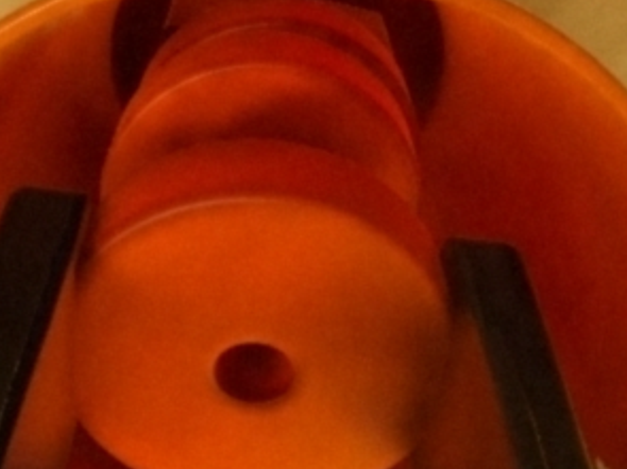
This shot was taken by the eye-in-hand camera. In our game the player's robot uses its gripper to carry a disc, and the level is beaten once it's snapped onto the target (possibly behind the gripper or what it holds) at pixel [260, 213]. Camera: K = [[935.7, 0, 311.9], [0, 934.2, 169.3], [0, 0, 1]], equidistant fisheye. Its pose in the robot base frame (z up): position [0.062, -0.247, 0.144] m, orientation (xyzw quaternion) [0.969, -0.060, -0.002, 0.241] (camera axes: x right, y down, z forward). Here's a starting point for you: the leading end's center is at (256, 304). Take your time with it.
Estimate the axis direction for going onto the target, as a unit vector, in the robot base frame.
[0.00, 0.00, -1.00]
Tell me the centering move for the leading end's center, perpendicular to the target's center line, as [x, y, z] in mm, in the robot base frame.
[0.0, -0.1, 0.0]
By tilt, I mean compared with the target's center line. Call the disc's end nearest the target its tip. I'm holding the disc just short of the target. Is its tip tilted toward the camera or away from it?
Toward the camera.
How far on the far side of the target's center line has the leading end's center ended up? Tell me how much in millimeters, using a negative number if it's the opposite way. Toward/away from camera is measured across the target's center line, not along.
-0.1
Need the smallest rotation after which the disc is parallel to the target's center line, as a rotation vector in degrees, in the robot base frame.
[-2, 1, 0]
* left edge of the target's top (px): (97, 206)
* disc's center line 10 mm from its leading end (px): (253, 373)
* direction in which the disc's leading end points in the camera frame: [-0.02, -0.49, 0.87]
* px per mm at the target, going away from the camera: 7.6
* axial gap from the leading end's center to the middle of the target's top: 17.4 mm
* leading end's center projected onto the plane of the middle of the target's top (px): (260, 213)
